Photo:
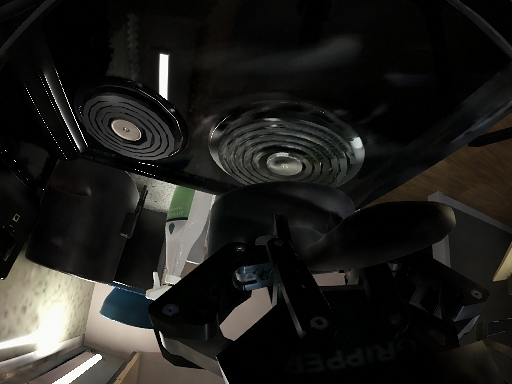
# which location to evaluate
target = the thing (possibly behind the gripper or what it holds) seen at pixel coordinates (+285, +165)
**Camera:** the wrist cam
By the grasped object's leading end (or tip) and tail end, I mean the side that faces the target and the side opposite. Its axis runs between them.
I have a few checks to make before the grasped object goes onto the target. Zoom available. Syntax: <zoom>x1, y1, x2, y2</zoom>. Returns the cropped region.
<zoom>190, 80, 400, 290</zoom>
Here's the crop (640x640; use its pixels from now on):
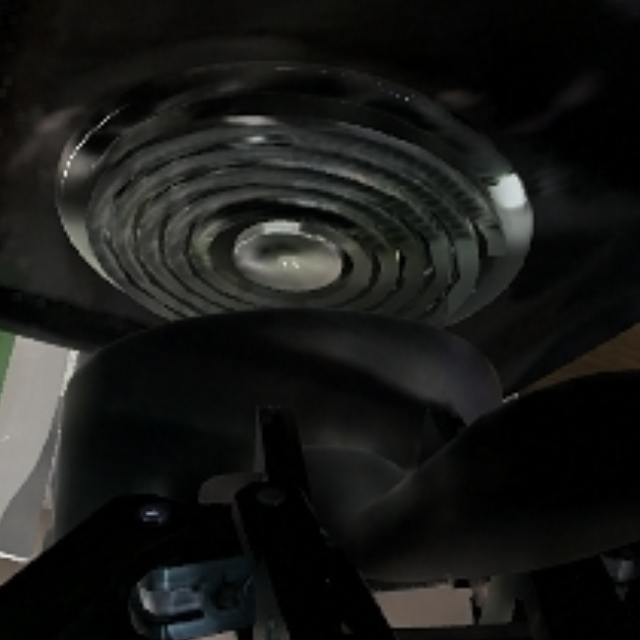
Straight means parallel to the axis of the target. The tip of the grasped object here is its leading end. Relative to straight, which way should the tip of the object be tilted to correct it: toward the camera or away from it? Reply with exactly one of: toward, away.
away
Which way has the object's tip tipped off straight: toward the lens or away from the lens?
Toward the lens, by 4°.
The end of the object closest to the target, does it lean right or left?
It leans left.
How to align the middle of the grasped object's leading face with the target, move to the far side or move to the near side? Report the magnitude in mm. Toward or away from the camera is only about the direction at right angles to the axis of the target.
Hard to tell from this view: somewhere between 18.0 mm to the near side and 7.0 mm to the near side. A closer look or another angle would help.
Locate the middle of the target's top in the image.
(289, 261)
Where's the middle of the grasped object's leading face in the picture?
(282, 384)
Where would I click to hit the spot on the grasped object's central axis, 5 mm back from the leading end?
(282, 395)
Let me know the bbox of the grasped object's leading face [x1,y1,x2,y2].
[84, 303, 477, 434]
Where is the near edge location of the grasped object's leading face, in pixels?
(295, 303)
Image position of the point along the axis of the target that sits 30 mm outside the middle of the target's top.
(282, 321)
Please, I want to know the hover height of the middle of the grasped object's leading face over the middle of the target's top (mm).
52.2 mm
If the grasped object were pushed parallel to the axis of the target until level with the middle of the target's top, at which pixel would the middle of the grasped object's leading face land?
(294, 280)
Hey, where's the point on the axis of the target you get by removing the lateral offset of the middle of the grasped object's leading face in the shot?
(276, 368)
